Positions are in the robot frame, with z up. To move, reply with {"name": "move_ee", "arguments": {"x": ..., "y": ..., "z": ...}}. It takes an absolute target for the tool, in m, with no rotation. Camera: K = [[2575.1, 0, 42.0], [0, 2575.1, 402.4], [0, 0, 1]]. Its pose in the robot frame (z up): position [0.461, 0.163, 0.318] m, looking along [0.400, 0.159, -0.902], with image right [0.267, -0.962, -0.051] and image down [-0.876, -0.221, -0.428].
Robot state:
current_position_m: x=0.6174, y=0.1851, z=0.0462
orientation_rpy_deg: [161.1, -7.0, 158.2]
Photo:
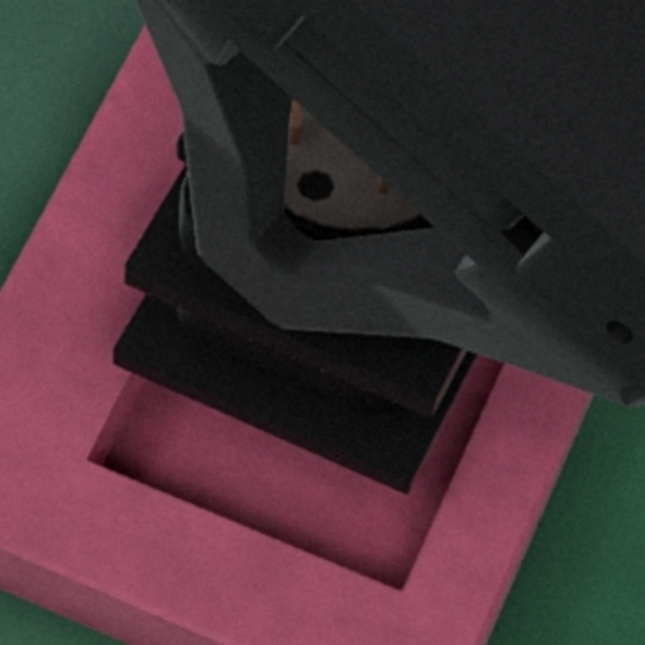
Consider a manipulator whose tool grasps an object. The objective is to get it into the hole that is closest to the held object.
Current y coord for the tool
0.1851
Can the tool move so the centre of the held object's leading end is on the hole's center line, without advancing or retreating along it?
{"name": "move_ee", "arguments": {"x": 0.6074, "y": 0.1849, "z": 0.0462}}
